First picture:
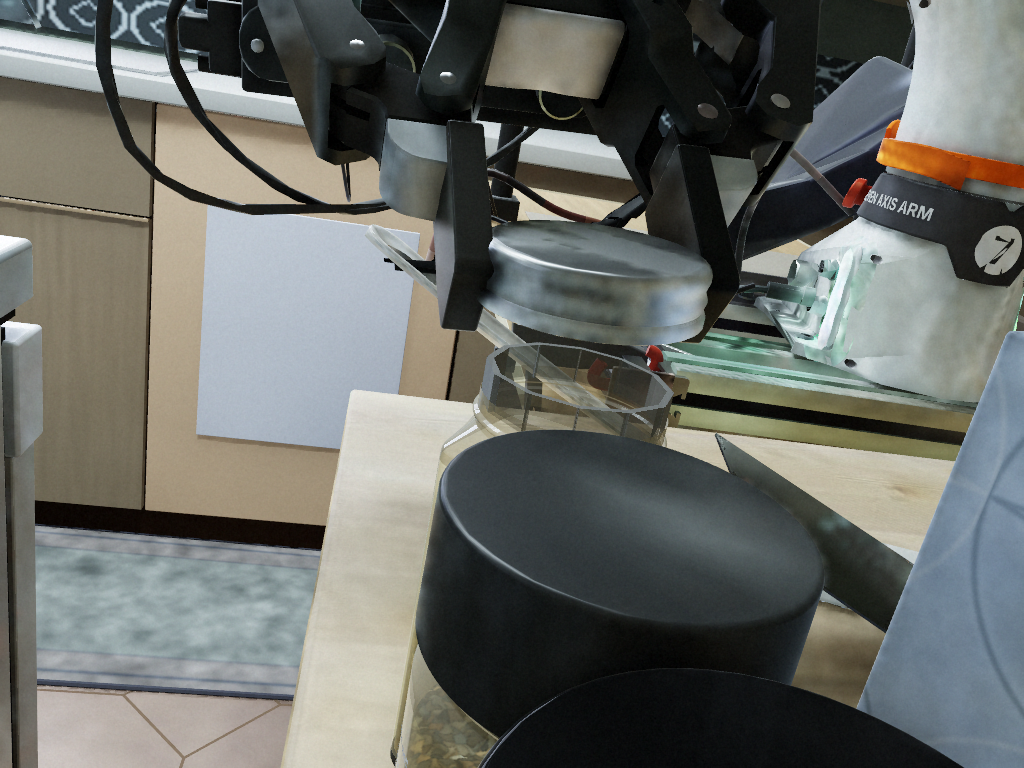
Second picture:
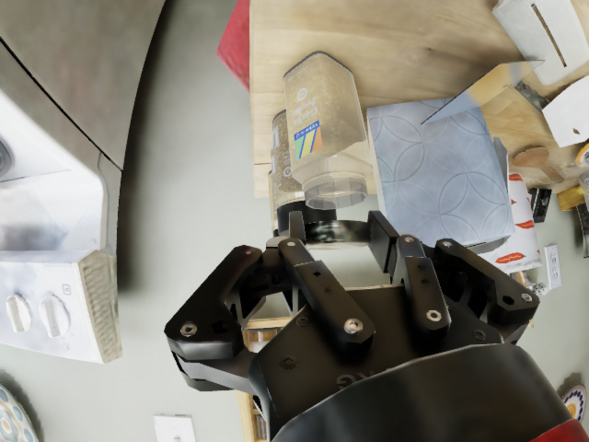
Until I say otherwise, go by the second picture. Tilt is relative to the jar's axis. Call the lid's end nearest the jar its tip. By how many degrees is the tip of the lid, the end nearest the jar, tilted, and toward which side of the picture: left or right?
3° to the right
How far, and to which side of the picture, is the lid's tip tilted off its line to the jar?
3° to the right
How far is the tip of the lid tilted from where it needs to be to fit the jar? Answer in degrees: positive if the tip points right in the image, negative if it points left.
+3°
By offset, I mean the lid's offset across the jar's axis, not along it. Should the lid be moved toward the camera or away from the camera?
toward the camera
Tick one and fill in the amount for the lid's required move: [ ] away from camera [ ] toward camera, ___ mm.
Toward camera, 3 mm
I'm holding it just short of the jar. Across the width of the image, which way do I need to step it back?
To the right.
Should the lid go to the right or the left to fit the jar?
It should go to the right.
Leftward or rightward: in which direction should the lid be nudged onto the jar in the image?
Rightward
